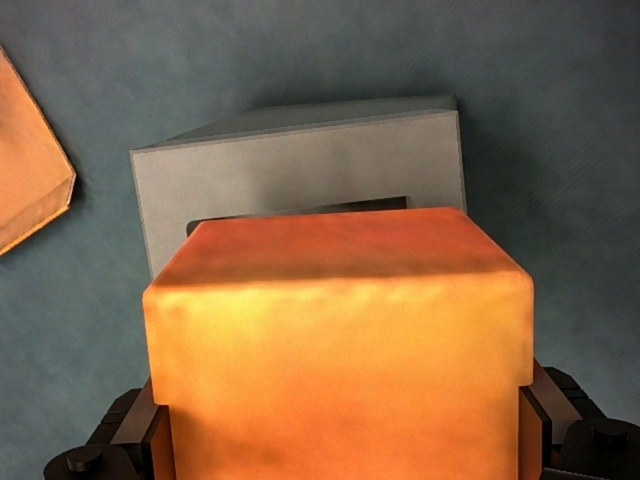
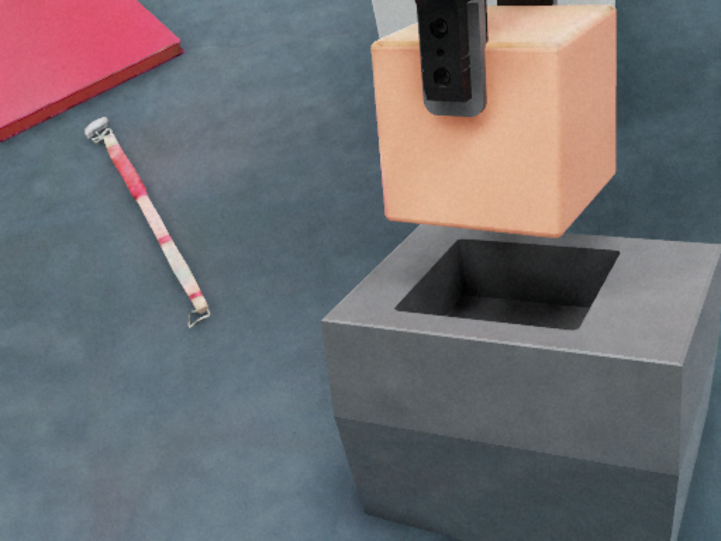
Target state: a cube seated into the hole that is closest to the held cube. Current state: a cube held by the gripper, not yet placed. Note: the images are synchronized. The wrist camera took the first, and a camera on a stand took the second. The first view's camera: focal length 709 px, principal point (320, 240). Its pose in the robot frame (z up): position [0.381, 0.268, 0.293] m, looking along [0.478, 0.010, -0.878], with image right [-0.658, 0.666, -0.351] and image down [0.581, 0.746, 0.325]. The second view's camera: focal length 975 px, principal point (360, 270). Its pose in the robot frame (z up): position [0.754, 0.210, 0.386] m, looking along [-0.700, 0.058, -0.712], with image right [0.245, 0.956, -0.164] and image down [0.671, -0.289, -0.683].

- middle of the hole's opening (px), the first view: (313, 316)
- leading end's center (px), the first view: (336, 334)
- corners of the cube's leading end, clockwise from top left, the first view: (198, 220), (461, 205), (465, 441), (221, 455)
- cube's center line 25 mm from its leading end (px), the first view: (339, 370)
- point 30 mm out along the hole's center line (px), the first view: (312, 349)
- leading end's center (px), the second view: (503, 197)
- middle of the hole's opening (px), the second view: (511, 279)
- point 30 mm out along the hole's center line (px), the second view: (507, 207)
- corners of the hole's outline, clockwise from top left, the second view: (458, 238), (621, 250), (577, 331), (392, 310)
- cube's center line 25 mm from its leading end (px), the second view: (501, 135)
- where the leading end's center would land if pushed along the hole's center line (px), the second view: (507, 271)
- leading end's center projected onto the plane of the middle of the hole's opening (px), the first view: (334, 302)
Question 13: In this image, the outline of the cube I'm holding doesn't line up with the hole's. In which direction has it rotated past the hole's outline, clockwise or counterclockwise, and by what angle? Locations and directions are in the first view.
Clockwise, 3.5°.
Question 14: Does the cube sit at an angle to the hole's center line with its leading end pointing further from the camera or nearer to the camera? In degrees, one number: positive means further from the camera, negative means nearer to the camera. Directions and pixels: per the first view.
-0.6
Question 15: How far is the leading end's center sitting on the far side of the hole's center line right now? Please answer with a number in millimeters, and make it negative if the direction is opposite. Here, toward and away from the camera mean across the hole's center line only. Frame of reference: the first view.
-4.4
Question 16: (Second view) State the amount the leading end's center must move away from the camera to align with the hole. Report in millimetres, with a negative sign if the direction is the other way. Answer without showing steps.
-7.9
